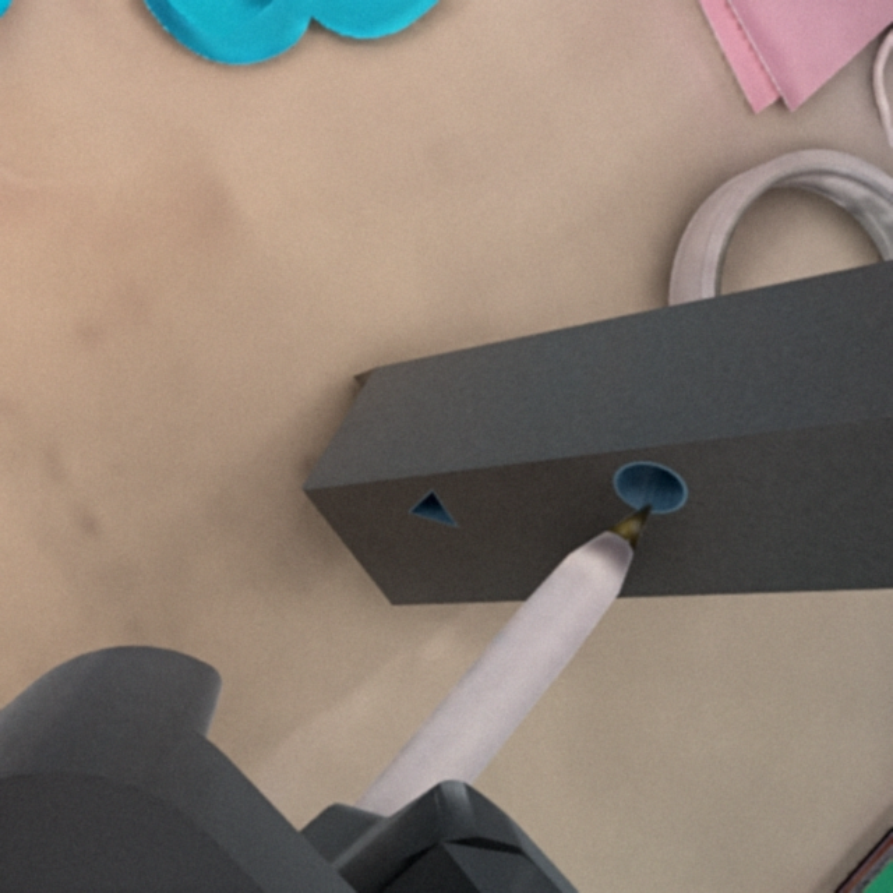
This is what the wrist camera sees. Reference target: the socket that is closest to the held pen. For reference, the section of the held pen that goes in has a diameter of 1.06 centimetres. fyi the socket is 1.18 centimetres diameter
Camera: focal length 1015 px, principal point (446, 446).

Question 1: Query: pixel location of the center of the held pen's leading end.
(649, 505)
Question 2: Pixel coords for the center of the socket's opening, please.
(650, 488)
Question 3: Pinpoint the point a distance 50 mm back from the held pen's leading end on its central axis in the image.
(462, 734)
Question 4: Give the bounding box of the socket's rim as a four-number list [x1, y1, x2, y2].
[616, 464, 684, 511]
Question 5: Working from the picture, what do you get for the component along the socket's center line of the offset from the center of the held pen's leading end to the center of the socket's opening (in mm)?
7.5 mm
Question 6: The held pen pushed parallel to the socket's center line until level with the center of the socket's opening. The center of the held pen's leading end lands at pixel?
(659, 473)
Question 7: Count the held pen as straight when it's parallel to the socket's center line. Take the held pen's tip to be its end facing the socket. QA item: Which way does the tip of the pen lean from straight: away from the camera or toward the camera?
The tip leans 6.2° toward the camera.
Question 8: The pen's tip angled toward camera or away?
toward
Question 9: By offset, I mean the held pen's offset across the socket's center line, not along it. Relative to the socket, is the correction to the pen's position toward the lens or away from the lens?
Away from the lens
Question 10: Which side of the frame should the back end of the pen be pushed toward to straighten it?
Right
